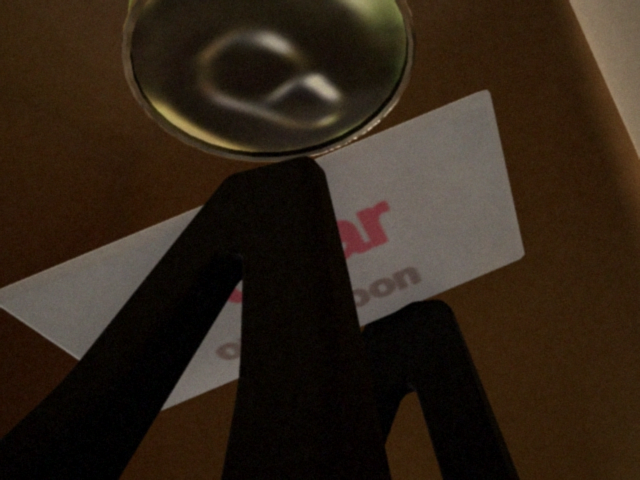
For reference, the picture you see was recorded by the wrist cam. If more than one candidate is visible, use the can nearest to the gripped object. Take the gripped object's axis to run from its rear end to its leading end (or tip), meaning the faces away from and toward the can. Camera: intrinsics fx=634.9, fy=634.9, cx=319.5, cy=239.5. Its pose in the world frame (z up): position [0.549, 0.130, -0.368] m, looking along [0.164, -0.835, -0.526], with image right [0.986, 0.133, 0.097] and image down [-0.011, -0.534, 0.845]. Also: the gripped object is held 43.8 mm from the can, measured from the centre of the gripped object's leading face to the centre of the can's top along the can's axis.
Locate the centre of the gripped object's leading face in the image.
[286, 265]
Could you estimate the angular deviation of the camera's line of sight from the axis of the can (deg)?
43 degrees
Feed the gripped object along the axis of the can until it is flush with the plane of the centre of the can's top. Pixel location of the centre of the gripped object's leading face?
[271, 72]
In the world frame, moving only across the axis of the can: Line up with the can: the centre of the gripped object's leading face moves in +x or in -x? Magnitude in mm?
0 mm
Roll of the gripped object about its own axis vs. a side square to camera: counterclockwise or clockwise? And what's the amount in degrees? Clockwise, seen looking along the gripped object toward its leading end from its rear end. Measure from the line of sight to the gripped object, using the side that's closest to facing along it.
Counterclockwise, 11 degrees
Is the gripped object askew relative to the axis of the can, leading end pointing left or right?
Left
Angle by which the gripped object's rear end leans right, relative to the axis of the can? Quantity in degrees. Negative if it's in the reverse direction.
9
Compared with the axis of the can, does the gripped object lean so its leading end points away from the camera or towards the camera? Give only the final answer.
Away
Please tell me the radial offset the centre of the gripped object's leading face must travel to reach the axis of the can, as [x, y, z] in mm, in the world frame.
[0.2, 0.5, 0.0]
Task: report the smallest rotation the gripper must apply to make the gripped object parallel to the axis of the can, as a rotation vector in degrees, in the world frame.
[13, -7, 0]
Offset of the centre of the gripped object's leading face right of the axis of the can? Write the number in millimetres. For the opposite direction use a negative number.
0
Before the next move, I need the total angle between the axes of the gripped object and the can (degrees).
15 degrees
